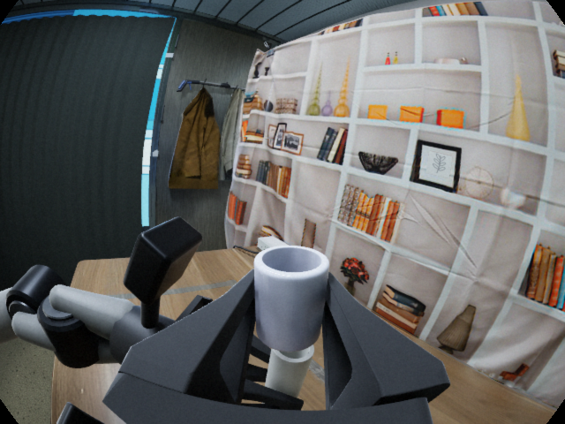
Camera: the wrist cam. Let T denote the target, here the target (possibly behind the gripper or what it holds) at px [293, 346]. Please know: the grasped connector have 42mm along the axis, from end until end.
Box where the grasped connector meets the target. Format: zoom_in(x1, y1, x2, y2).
zoom_in(180, 170, 370, 360)
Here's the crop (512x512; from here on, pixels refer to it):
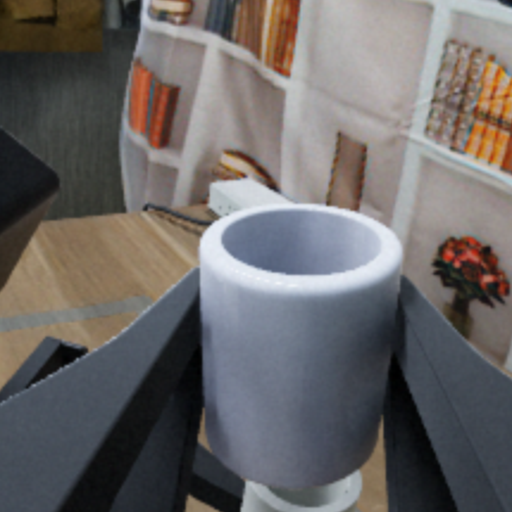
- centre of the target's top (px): [306, 475]
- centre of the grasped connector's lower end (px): [291, 430]
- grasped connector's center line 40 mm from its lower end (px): [301, 250]
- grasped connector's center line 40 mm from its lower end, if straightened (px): [327, 252]
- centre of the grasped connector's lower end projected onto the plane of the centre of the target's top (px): [276, 501]

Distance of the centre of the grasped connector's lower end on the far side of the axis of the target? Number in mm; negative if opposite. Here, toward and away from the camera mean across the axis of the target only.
-10.1

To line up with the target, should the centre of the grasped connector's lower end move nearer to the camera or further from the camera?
further

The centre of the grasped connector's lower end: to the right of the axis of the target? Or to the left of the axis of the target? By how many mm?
left, 4.9 mm
